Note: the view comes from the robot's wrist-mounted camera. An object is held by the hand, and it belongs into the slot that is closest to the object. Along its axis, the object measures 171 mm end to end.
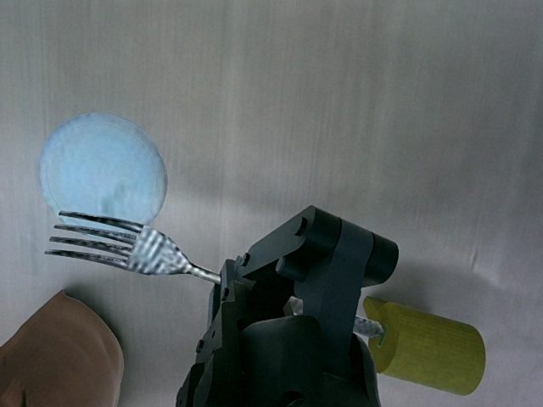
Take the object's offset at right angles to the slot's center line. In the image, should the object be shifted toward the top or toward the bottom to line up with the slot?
Toward the bottom
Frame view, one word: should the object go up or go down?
down
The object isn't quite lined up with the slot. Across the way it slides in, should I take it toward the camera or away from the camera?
away
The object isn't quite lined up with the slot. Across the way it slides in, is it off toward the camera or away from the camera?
toward
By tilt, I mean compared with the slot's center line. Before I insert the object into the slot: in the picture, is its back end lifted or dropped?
Lifted
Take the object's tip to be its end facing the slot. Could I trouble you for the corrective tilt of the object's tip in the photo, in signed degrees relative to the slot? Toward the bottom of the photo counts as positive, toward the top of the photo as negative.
-2°
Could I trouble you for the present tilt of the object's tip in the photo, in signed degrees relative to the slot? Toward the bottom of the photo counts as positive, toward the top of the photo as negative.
+2°
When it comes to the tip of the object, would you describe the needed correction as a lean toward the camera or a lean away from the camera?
Toward
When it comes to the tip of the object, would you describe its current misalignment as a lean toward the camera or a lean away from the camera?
Away
